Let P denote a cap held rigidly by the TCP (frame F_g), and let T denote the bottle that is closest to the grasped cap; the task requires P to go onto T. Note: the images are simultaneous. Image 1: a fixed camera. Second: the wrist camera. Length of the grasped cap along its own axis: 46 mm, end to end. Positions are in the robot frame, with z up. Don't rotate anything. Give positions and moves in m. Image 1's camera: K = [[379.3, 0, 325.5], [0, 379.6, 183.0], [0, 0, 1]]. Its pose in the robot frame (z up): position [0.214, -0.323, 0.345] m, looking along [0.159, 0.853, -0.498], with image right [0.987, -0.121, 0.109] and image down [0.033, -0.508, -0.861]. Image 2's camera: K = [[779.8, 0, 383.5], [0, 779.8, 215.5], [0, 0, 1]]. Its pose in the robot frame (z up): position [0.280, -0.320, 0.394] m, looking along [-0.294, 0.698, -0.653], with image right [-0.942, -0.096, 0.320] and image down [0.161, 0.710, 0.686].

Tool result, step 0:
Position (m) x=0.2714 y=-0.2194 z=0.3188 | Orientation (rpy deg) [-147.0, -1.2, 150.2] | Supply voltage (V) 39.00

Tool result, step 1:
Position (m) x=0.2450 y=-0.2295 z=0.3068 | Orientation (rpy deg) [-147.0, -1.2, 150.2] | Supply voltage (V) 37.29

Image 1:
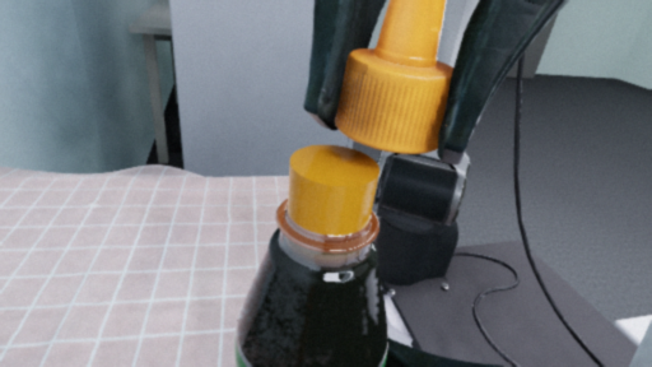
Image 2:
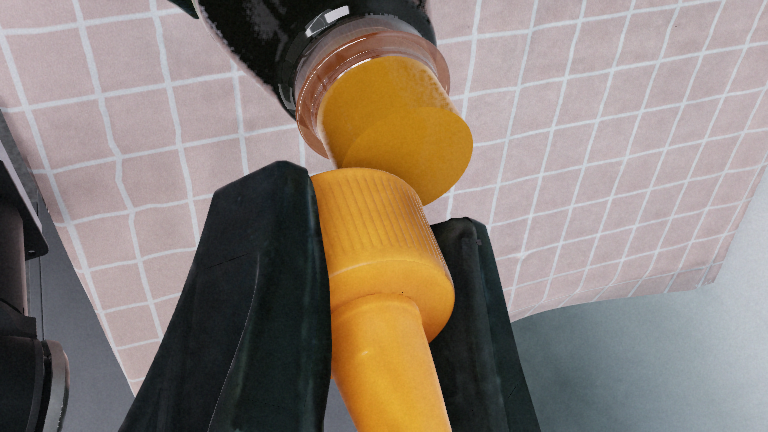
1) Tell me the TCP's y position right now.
-0.2295
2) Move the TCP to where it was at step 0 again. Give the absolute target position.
x=0.2714 y=-0.2194 z=0.3188
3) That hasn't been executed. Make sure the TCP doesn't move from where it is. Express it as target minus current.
x=0.0000 y=0.0000 z=0.0000
